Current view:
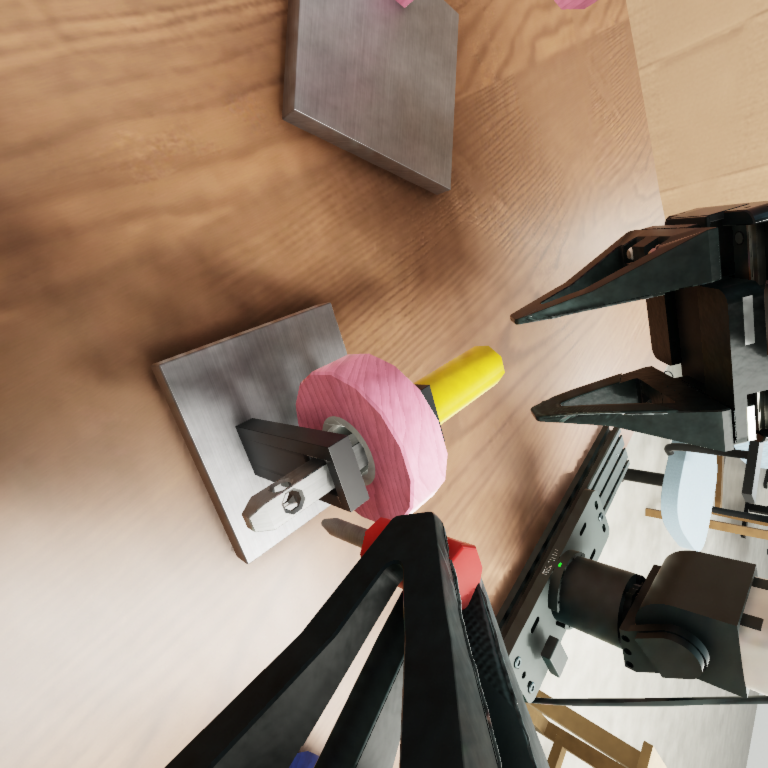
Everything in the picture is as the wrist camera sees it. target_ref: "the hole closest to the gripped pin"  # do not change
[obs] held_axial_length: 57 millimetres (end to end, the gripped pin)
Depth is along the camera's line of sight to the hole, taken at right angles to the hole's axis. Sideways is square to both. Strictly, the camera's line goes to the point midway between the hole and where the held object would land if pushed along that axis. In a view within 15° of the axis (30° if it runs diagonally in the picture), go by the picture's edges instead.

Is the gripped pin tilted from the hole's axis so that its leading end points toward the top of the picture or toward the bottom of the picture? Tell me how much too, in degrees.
Down, 2°

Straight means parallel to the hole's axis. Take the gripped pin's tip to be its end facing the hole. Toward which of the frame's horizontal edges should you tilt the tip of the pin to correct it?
Toward the top edge

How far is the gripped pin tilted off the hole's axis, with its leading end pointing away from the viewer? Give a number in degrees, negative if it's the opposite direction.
-1

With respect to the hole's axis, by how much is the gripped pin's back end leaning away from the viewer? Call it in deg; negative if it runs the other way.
1

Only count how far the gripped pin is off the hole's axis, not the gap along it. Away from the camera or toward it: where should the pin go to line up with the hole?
Toward it

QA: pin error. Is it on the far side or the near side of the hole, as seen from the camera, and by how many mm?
Far side, 1.8 mm
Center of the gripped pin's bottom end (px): (323, 522)
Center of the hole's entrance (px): (293, 501)
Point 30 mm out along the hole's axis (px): (343, 522)
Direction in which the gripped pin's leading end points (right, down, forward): [-0.68, 0.00, 0.73]
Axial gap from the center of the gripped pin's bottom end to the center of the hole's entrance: 18.9 mm
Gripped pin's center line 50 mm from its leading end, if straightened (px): (438, 574)
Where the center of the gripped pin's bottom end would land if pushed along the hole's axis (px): (294, 509)
